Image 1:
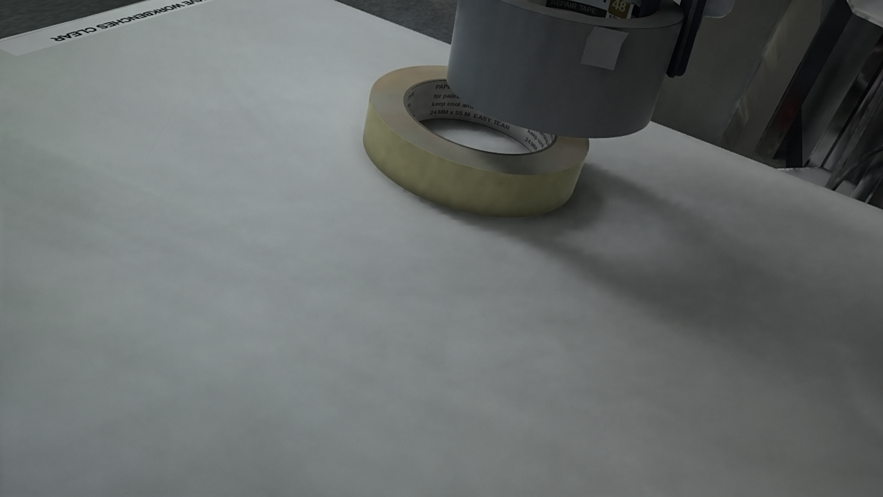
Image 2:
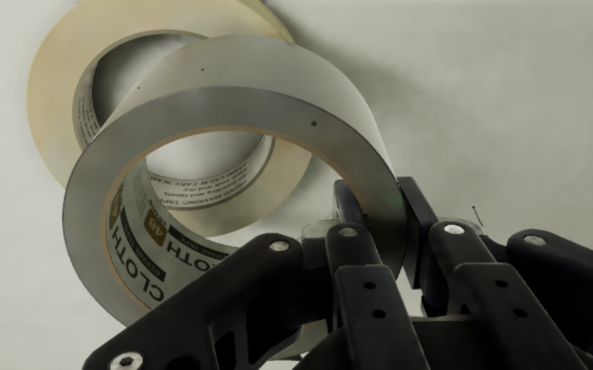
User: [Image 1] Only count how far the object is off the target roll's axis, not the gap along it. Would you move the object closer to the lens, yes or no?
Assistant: No

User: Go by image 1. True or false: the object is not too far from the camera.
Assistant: True

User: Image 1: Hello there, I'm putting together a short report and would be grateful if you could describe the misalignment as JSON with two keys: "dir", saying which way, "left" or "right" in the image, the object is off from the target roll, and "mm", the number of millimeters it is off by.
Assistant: {"dir": "right", "mm": 29.1}

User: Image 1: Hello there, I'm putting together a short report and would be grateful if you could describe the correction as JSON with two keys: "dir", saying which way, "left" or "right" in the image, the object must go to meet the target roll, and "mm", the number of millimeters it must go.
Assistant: {"dir": "left", "mm": 29.1}

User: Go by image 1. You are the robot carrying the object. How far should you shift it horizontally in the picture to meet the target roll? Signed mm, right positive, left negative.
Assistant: -29.1 mm

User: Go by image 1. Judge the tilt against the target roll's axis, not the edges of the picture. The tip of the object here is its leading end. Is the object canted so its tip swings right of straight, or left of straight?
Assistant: Right

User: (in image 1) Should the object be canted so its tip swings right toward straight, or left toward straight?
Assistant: Left

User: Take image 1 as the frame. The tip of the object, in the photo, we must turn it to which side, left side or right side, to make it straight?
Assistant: left
